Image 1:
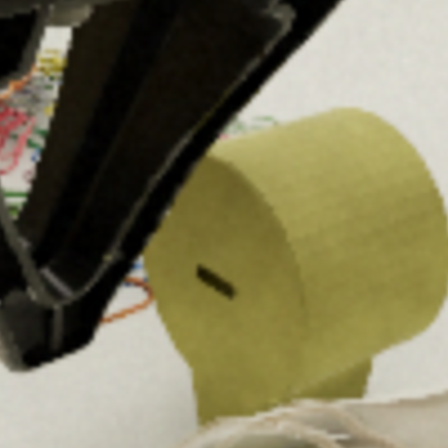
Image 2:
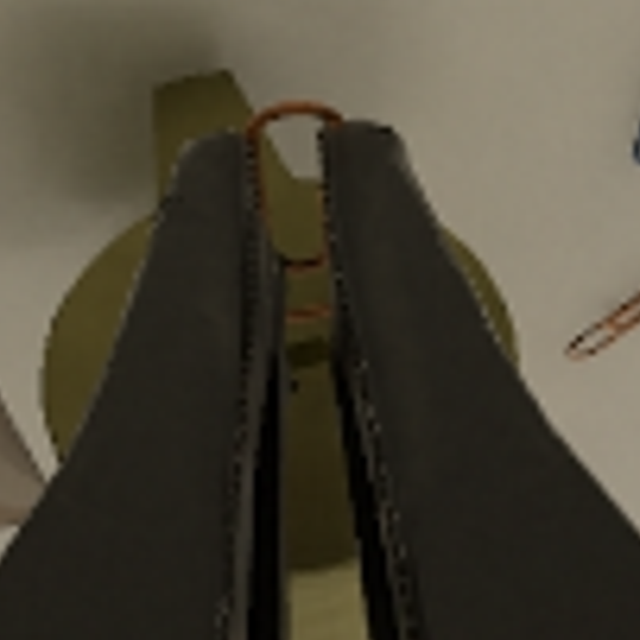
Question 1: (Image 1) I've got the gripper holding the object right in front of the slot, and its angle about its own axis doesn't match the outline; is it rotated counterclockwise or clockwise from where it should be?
It's rotated 11° clockwise from where it should be.

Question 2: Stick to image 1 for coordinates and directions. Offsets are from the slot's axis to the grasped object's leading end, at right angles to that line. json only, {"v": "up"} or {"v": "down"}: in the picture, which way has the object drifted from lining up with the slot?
{"v": "up"}

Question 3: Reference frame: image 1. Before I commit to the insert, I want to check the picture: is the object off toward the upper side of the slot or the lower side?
It's off toward the upper side in the picture.
